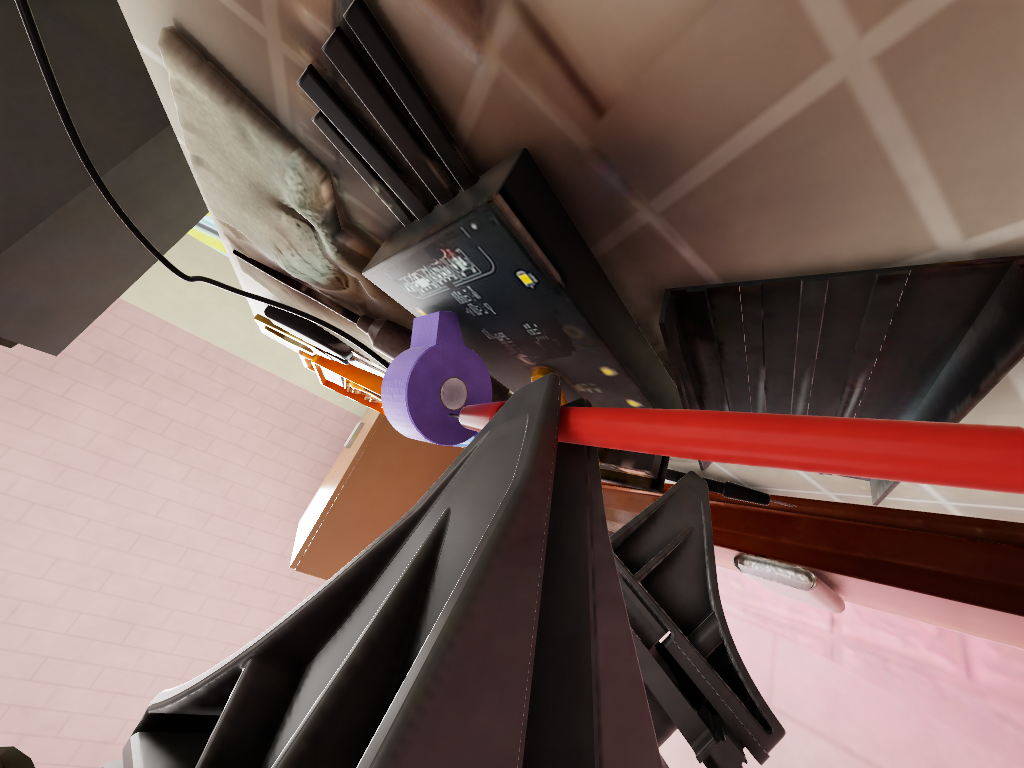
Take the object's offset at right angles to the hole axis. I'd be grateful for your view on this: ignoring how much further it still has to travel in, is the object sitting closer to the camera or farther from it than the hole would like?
closer

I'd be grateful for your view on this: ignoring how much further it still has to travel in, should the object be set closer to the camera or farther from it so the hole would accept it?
farther

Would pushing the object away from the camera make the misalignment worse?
No

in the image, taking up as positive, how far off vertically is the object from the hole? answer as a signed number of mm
-7.7 mm

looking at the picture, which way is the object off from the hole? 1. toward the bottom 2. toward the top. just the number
1

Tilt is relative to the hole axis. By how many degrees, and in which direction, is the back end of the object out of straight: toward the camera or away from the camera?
8°, toward the camera

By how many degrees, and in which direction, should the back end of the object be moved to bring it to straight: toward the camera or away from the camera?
8°, away from the camera
